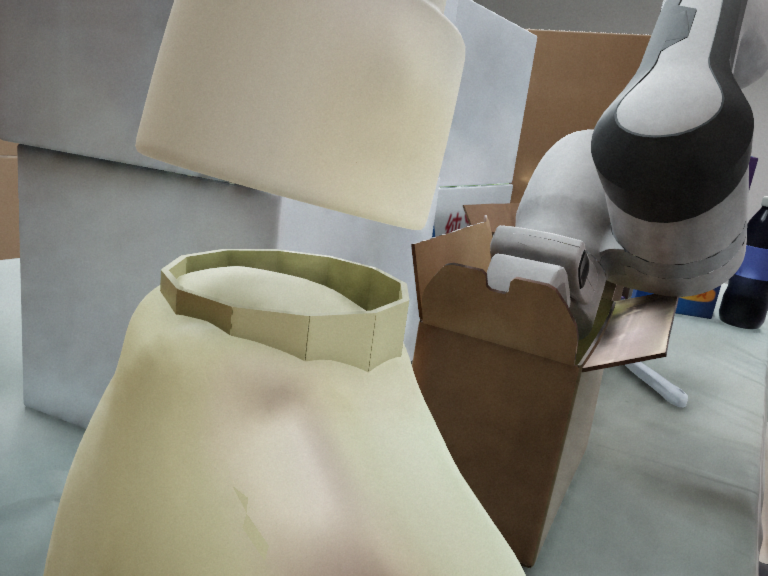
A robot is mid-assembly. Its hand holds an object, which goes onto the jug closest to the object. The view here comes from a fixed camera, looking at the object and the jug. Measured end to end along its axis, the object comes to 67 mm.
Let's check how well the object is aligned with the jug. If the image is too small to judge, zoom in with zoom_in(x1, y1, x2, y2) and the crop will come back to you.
zoom_in(0, 0, 450, 450)
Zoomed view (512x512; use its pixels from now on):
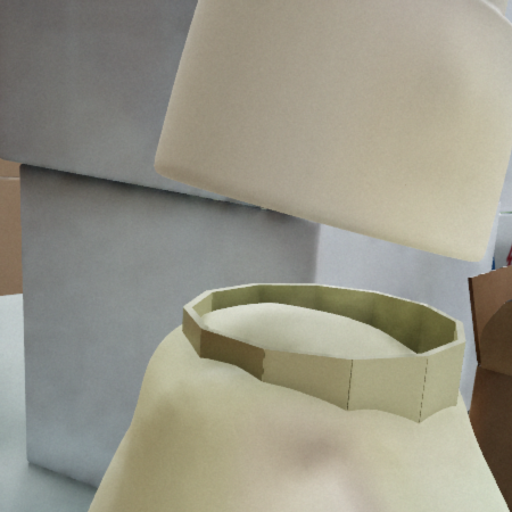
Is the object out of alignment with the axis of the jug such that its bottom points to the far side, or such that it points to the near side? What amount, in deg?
6 deg to the near side
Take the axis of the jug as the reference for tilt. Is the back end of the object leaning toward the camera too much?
No
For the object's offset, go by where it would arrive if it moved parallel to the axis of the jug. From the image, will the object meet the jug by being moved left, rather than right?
No
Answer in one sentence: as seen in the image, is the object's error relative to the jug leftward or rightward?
Its error is leftward.
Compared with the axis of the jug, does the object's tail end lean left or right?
Right
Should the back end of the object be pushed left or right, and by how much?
Left, 9°
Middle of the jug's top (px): [330, 315]
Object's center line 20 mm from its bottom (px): [352, 107]
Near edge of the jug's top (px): [328, 358]
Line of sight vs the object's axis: 89 deg
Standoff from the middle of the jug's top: 17.6 mm
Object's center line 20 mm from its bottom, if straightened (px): [334, 102]
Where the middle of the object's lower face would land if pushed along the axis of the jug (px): [315, 316]
